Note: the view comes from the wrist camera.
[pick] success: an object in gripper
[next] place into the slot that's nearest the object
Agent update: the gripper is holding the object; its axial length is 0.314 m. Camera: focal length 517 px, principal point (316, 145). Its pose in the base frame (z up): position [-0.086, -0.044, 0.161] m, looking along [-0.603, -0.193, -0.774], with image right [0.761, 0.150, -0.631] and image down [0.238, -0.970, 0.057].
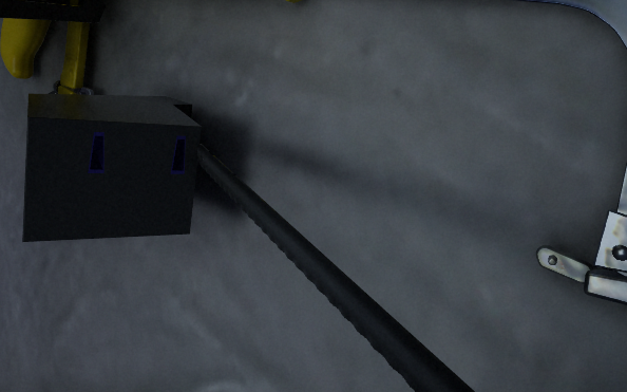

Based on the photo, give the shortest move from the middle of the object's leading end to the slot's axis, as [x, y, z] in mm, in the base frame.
[-2.6, -2.4, 6.4]
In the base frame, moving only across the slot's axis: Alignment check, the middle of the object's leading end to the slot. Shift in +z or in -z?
+z
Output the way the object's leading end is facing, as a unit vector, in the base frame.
[-0.93, 0.01, -0.38]
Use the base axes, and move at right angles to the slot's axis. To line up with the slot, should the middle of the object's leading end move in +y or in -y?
-y
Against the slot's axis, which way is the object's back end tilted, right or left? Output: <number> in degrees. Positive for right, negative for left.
-0.2
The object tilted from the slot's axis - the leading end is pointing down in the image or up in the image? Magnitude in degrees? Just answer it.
0.6° up
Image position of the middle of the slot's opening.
(180, 155)
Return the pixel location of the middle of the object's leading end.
(198, 152)
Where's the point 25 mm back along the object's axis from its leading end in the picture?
(214, 168)
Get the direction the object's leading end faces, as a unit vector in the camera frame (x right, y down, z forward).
[-0.46, -0.25, 0.85]
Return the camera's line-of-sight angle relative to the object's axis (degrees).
21.8
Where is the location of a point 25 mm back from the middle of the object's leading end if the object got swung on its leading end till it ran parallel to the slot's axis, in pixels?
(214, 167)
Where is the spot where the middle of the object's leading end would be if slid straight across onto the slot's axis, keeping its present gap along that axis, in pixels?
(182, 157)
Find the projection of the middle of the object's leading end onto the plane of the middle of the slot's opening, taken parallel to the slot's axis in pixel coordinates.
(196, 150)
